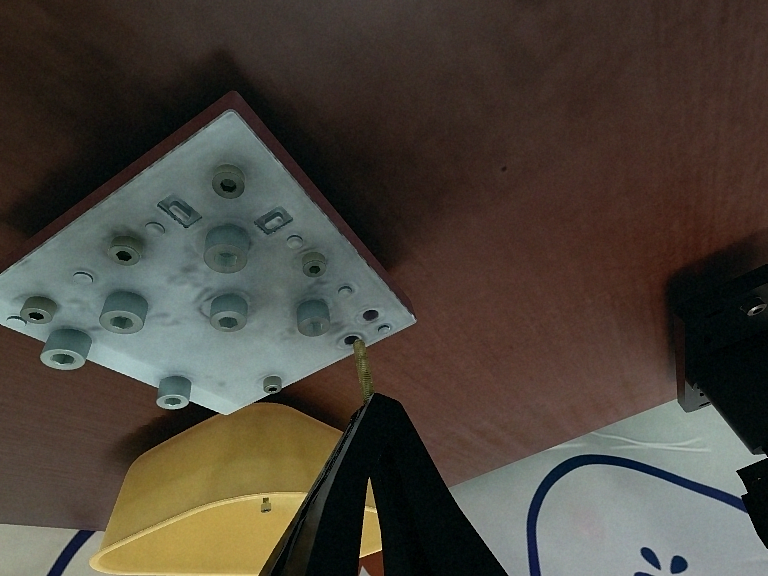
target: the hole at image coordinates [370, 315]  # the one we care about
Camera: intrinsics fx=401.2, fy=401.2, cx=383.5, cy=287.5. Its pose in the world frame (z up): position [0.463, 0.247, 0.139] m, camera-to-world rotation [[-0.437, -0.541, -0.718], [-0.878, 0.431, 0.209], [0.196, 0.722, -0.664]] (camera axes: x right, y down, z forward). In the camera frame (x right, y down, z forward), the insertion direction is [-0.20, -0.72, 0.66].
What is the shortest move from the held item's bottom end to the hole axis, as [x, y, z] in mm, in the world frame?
[-0.5, -7.3, 0.0]
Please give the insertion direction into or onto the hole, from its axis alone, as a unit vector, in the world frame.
[0.00, 0.00, -1.00]
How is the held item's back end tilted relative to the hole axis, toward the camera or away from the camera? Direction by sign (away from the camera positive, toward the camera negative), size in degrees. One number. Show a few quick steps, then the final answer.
If it were straight, the held item would be seen about 55° from end-on
It's seen about 55° from end-on
Its back end leans 55 - 55 = 0°
Answer: 0
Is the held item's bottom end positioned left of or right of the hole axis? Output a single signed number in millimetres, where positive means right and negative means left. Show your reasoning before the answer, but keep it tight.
Leading end at (358, 341), hole at (370, 315)
Gap along the axis ≈ 10.1 mm
Pushed straight in, it lands at (354, 322)
Its miss has a component of 16.9 px left
Scale that way ≈ 2.4 px/mm
Offset = 16.9 / 2.4 = 7.0 mm
Answer: -7.0
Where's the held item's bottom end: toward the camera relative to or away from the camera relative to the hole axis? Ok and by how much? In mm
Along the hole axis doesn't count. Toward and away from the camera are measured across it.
Away, 2.2 mm
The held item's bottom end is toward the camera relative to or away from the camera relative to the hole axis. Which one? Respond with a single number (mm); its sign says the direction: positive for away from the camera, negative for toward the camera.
2.2
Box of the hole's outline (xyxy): [362, 310, 378, 320]
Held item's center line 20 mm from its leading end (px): (366, 385)
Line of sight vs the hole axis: 52 deg
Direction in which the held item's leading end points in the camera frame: [-0.20, -0.72, 0.67]
